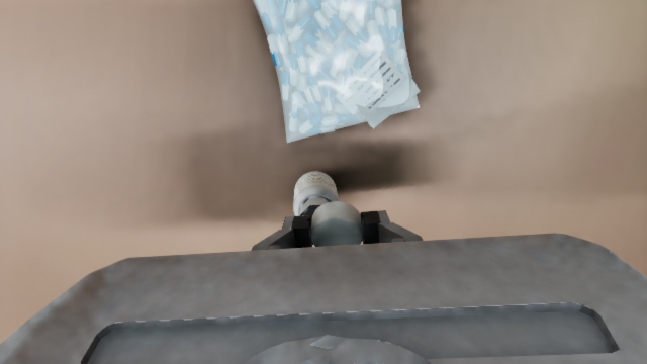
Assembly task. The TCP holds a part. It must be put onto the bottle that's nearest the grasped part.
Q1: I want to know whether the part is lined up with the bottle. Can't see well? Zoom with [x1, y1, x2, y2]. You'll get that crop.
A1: [290, 110, 430, 250]
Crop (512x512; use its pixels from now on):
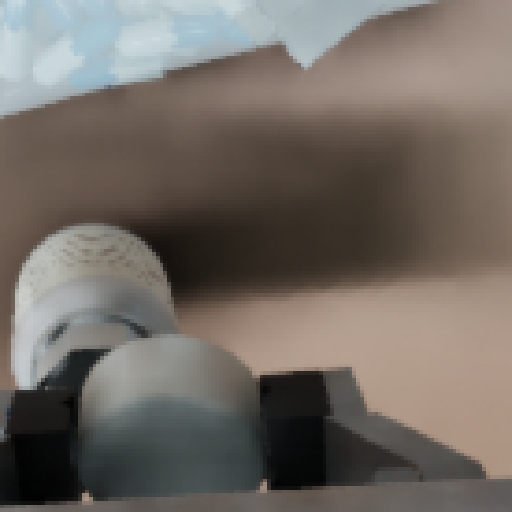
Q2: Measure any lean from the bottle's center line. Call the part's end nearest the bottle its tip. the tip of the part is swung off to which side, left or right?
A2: right
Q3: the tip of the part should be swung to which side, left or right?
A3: left
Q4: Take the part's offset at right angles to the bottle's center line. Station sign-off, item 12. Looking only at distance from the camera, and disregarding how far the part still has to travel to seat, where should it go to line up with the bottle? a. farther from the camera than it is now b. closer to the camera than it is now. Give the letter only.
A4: a
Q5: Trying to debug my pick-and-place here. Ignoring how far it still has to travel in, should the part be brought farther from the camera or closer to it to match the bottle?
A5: Farther
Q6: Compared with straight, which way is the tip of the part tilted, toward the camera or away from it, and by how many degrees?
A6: Toward the camera, 14°
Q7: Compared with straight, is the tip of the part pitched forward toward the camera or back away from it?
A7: The tip is pitched forward toward the camera.
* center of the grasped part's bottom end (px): (171, 404)
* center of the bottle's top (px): (101, 406)
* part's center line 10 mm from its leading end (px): (170, 448)
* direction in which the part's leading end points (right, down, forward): [0.05, -0.58, 0.81]
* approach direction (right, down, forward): [-0.06, -0.36, 0.93]
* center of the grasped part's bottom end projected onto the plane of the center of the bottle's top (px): (163, 368)
